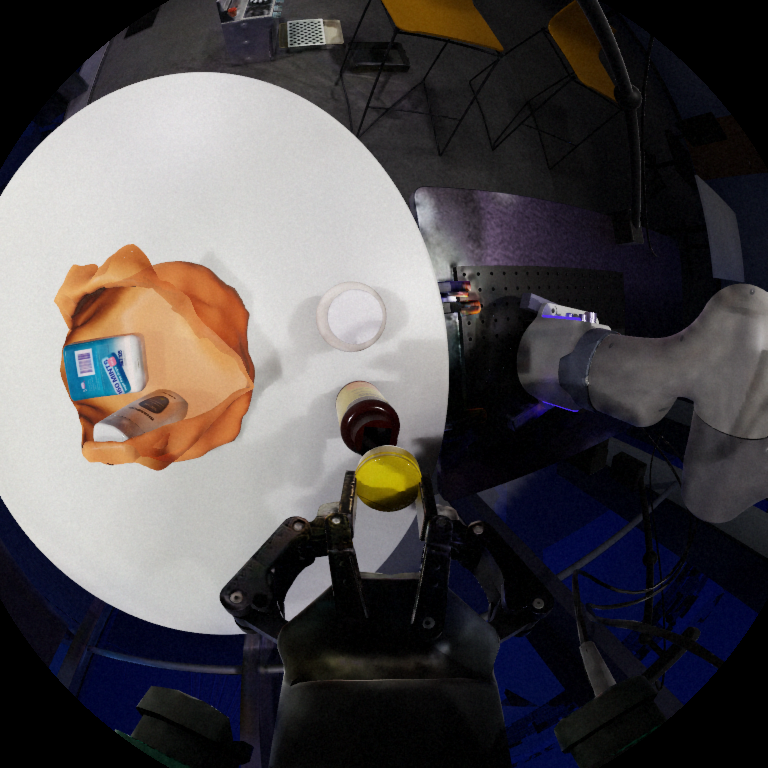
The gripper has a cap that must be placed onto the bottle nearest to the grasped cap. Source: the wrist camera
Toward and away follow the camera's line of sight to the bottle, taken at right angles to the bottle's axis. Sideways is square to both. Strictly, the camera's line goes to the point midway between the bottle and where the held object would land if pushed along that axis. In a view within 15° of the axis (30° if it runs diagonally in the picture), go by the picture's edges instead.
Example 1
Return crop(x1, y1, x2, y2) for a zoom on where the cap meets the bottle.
crop(320, 360, 470, 510)
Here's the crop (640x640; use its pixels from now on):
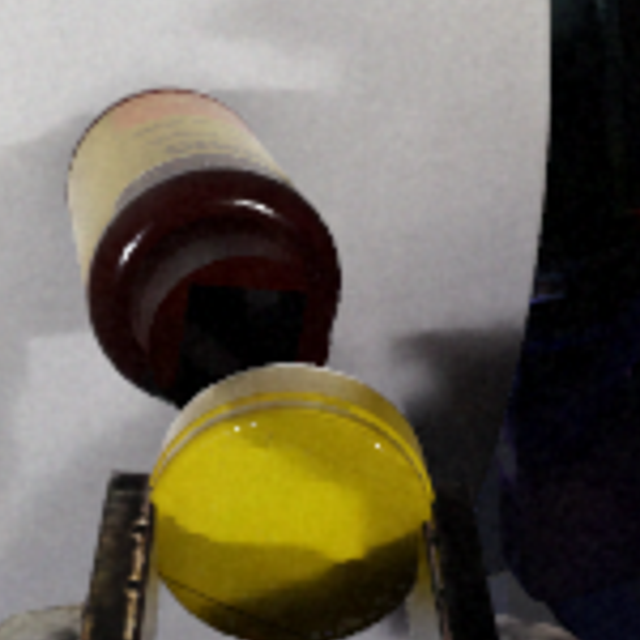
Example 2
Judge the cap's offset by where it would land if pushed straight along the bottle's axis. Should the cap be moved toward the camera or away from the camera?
toward the camera
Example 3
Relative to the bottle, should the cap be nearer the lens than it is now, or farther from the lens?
Nearer
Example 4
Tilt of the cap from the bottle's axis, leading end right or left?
right
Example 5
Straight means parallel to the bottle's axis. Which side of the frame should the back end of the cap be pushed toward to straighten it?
Right
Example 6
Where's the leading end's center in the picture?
(291, 485)
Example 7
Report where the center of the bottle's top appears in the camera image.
(240, 343)
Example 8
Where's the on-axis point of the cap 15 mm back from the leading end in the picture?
(288, 539)
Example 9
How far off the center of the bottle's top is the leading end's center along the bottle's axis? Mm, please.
41.3 mm
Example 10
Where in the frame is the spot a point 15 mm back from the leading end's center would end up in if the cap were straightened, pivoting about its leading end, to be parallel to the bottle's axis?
(315, 537)
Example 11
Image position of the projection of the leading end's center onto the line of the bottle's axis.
(292, 453)
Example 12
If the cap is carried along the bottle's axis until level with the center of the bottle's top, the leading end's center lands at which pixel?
(239, 372)
